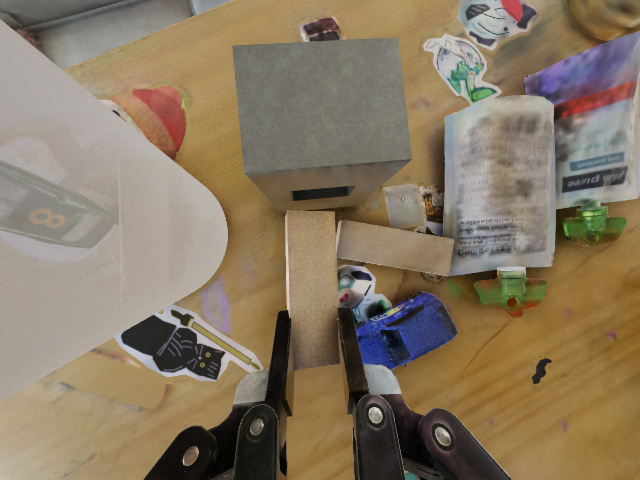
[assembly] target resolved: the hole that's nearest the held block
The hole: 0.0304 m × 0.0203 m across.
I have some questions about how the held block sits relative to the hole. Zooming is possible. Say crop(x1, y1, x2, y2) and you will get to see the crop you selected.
crop(170, 150, 420, 400)
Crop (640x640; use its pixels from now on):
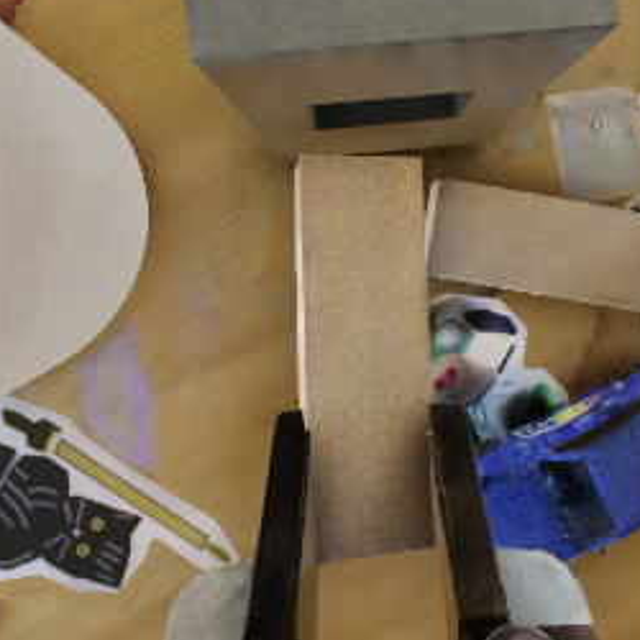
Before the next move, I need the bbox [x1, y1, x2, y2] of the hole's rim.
[306, 90, 477, 130]
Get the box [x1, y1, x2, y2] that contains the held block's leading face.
[294, 154, 422, 171]
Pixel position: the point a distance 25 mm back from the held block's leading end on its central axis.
[359, 283]
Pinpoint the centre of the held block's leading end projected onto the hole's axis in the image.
[393, 153]
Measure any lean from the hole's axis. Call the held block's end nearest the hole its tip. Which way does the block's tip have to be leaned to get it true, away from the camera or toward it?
Toward
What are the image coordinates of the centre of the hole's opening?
[389, 112]
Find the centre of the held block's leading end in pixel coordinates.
[356, 163]
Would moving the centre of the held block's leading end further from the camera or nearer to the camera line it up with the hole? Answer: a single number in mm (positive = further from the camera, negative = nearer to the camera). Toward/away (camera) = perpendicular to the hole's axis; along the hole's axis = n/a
-8
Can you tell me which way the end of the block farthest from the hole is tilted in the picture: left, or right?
Left
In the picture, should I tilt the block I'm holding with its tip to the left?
Yes
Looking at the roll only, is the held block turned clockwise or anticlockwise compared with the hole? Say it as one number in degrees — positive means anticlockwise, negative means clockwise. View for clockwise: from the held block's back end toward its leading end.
-10
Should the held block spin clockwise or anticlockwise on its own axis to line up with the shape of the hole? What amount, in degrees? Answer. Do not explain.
10° anticlockwise
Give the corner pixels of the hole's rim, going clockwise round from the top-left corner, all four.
[306, 105], [477, 90], [456, 117], [315, 130]
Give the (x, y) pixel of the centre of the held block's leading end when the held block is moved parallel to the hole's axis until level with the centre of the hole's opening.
[352, 125]
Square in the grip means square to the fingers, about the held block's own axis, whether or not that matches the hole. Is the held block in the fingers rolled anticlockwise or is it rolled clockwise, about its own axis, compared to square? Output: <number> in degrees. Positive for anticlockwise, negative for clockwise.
-12
